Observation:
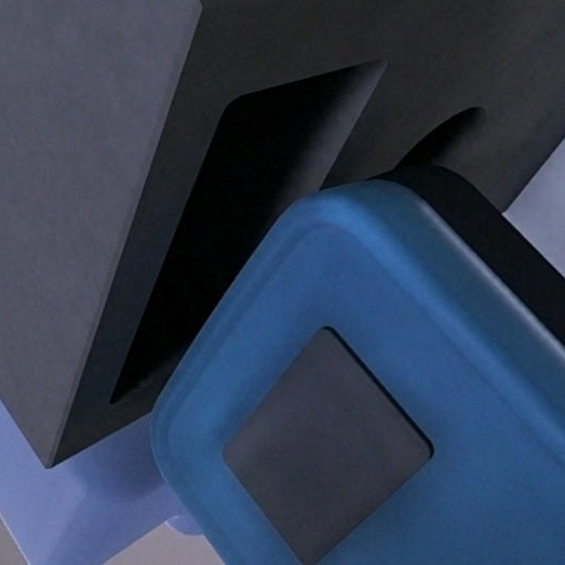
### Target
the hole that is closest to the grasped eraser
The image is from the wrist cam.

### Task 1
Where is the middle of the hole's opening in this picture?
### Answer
[233, 250]
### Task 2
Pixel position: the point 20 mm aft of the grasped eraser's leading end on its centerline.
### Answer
[363, 406]
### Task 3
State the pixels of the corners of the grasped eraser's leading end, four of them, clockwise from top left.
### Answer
[288, 188], [400, 155], [248, 357], [139, 414]
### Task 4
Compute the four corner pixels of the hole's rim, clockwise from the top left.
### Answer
[226, 99], [394, 52], [237, 337], [106, 407]
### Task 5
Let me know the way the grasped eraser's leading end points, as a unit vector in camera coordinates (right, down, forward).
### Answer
[-0.64, -0.71, 0.28]
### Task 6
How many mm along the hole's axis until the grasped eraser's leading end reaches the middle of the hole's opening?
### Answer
3 mm
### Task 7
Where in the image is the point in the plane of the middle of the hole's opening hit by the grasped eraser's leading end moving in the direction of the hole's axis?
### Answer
[253, 275]
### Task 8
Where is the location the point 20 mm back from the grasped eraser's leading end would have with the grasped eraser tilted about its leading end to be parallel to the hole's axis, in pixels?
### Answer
[361, 406]
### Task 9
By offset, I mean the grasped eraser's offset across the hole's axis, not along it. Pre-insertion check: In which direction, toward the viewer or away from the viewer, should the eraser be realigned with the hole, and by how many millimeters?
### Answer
Toward the viewer, 12 mm
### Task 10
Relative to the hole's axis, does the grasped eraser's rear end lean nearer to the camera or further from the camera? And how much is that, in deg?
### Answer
1 deg further
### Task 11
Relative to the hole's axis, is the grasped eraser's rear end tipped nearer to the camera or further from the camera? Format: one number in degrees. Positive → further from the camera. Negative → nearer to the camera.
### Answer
1
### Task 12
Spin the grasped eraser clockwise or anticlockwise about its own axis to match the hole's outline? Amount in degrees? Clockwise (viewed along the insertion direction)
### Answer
9 deg anticlockwise
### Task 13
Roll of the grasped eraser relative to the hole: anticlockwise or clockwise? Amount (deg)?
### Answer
9 deg clockwise
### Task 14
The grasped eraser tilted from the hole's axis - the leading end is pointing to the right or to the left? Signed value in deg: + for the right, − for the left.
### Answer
0
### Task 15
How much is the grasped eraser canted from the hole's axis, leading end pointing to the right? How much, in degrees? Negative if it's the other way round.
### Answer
0
